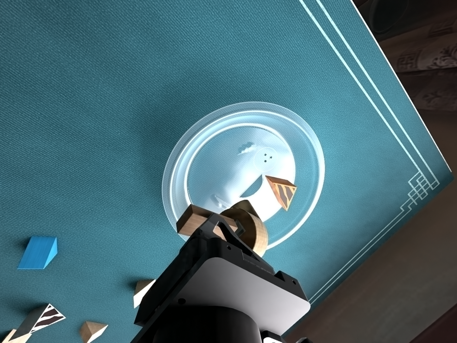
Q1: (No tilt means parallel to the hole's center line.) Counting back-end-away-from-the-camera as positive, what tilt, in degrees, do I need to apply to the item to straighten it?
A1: -19 degrees
